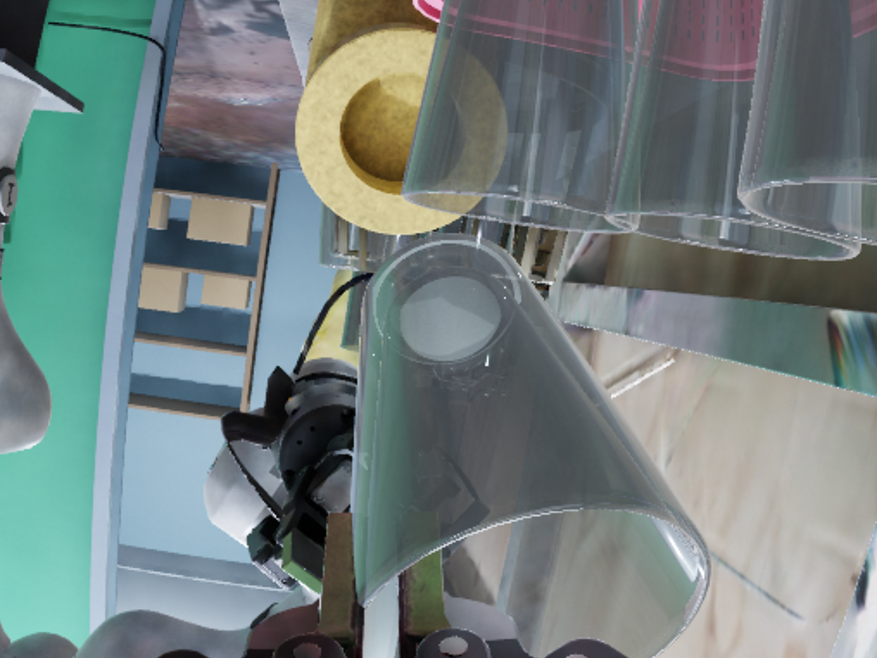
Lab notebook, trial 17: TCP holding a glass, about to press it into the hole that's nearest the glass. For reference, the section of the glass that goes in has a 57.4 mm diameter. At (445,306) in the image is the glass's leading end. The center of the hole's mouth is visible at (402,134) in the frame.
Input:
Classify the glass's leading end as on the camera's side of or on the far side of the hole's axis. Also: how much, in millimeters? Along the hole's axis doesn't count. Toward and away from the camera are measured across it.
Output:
29.8 mm to the far side

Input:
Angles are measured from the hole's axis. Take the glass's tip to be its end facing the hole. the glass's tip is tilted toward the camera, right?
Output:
yes
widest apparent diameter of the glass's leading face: 167 px
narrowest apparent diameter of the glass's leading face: 140 px
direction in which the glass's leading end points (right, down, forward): [-0.06, -0.53, 0.84]
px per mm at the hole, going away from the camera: 2.1

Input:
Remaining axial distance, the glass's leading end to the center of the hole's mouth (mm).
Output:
Can't tell exactly from nearly end-on: probably 92 to 127 mm. A look from the side would settle it.
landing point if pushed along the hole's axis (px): (414,195)
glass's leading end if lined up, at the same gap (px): (430,218)
